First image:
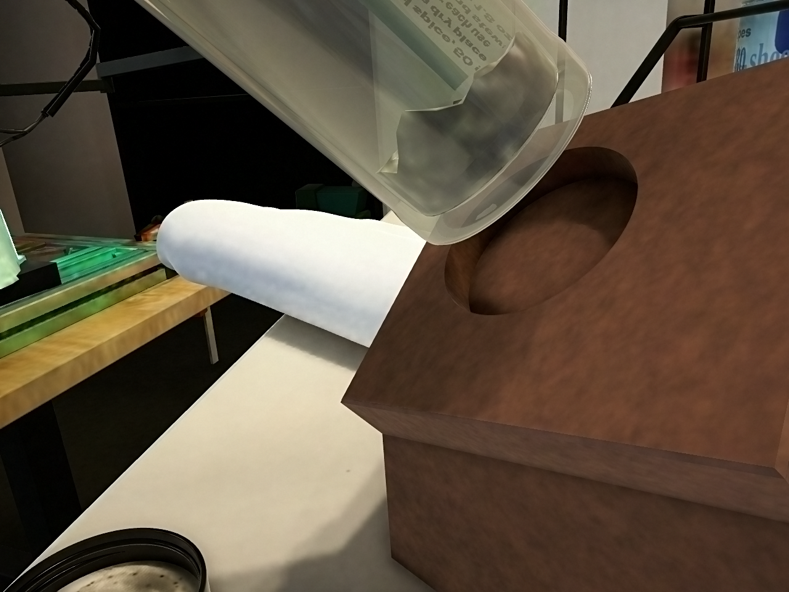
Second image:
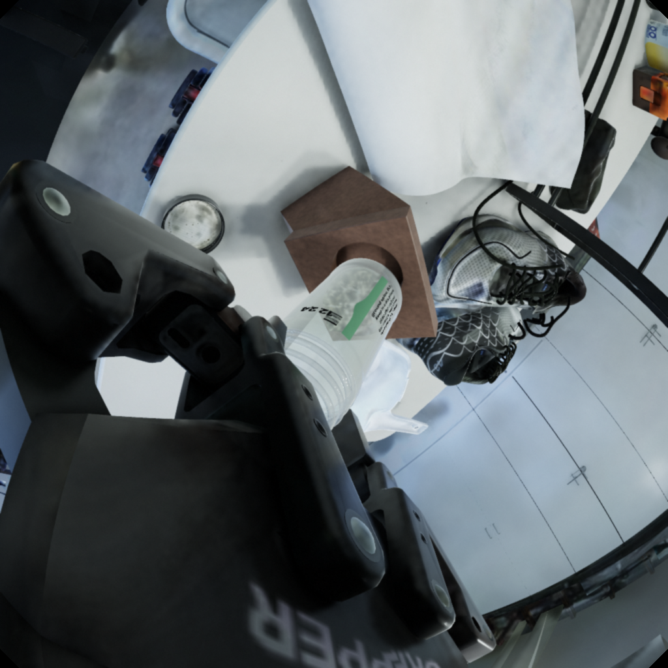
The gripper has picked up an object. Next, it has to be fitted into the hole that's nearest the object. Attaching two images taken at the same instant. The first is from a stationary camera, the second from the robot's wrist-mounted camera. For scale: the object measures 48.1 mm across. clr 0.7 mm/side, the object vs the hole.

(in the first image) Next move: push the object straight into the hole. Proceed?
Not yet. Swing the object's back end 8° right and 8° towards the camera, pivoting on its leading end. Move the object 4.2 mm left. Then push it straight in.
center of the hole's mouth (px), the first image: (531, 226)
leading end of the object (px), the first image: (503, 158)
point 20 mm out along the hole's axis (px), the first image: (483, 166)
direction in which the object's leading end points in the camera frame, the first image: [0.75, 0.56, 0.35]
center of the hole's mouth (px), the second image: (366, 274)
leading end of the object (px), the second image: (365, 293)
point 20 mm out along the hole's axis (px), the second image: (358, 292)
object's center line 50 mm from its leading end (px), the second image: (334, 335)
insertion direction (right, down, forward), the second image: [0.32, -0.68, 0.66]
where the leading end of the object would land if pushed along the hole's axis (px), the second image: (372, 277)
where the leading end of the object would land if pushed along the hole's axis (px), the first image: (546, 214)
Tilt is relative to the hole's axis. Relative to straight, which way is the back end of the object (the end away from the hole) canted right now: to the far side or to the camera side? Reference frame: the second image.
Camera side
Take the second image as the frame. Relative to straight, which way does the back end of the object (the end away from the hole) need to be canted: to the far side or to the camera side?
Far side
